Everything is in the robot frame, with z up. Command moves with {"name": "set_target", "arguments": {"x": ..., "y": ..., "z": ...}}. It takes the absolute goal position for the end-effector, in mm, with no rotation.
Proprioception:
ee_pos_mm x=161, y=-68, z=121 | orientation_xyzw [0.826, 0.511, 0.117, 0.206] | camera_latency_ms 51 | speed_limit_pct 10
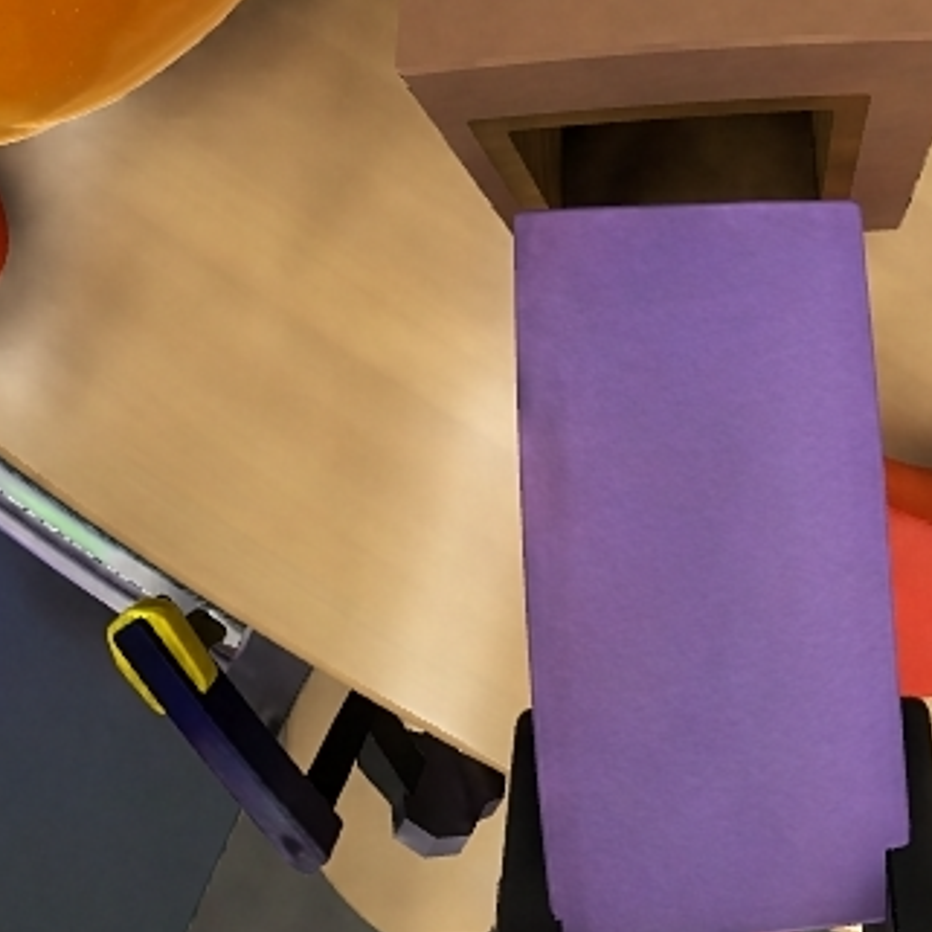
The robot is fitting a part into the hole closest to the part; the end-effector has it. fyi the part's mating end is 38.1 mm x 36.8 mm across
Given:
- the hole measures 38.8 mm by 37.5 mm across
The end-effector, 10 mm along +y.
{"name": "set_target", "arguments": {"x": 161, "y": -58, "z": 121}}
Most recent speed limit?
10%
